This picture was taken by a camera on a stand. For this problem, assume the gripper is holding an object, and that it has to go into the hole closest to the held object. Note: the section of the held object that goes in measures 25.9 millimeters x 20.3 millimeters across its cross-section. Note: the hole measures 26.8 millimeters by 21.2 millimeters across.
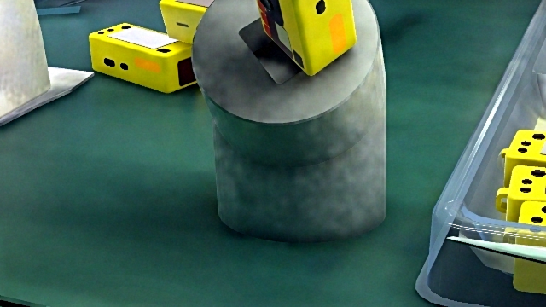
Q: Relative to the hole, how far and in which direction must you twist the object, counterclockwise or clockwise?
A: Twist it 5.8° clockwise.
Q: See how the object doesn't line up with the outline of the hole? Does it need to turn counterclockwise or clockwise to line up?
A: clockwise
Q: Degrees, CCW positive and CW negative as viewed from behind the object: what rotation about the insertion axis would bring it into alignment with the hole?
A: -5.8°
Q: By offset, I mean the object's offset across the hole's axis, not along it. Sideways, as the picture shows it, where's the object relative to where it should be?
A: Too far right
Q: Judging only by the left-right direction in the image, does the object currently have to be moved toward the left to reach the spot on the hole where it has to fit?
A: Yes
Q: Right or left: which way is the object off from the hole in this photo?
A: It's off to the right.
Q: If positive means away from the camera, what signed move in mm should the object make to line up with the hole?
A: +2.6 mm
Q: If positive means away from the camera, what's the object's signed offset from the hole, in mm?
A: -2.6 mm
